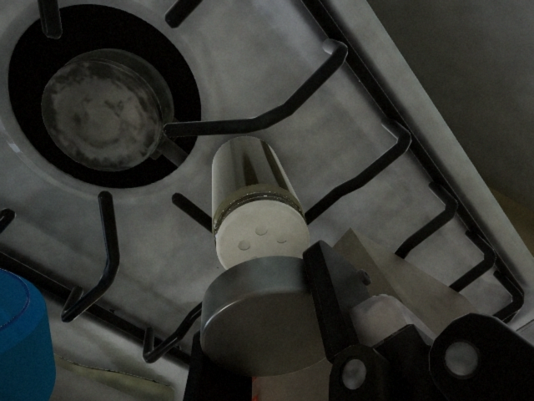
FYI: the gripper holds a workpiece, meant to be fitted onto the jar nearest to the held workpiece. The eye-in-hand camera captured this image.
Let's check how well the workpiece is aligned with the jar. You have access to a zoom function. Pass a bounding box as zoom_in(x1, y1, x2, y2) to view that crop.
zoom_in(160, 160, 400, 400)
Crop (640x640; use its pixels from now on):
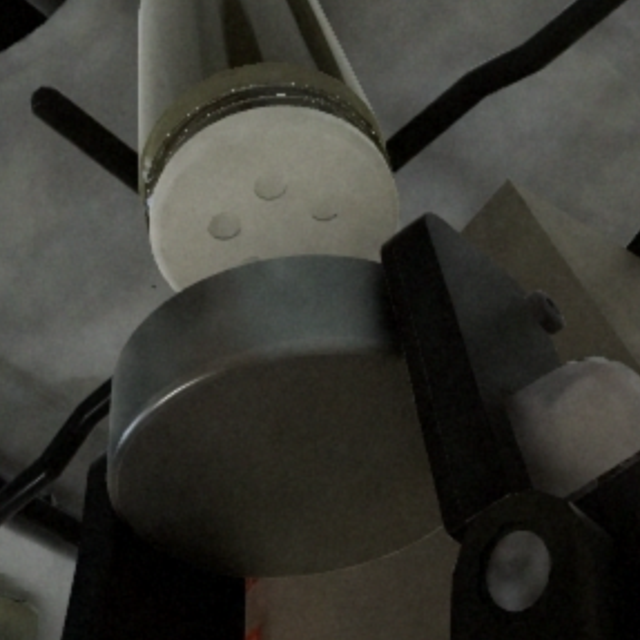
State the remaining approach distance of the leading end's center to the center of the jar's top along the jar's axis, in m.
0.032 m
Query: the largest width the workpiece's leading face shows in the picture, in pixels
360 px
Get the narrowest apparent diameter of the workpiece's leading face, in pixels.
229 px
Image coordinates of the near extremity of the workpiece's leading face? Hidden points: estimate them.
(263, 257)
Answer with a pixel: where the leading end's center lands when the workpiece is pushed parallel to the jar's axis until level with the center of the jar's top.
(262, 234)
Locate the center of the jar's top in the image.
(277, 230)
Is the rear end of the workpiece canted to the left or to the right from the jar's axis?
left
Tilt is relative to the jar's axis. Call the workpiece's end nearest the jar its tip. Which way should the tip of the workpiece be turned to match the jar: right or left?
Left
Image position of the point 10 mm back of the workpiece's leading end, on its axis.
(304, 453)
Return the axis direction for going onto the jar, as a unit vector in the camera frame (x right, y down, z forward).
[-0.14, -0.45, 0.88]
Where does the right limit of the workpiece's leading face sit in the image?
(470, 348)
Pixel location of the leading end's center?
(294, 382)
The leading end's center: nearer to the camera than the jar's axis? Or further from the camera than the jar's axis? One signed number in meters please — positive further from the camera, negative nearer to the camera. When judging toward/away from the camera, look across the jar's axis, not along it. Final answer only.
0.000
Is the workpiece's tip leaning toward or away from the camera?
It's leaning toward the camera.
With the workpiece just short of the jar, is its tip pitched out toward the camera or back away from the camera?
Out toward the camera
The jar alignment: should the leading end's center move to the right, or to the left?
right
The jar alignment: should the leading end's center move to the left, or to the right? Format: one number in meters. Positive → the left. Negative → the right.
-0.002
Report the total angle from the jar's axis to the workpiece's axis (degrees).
8 degrees
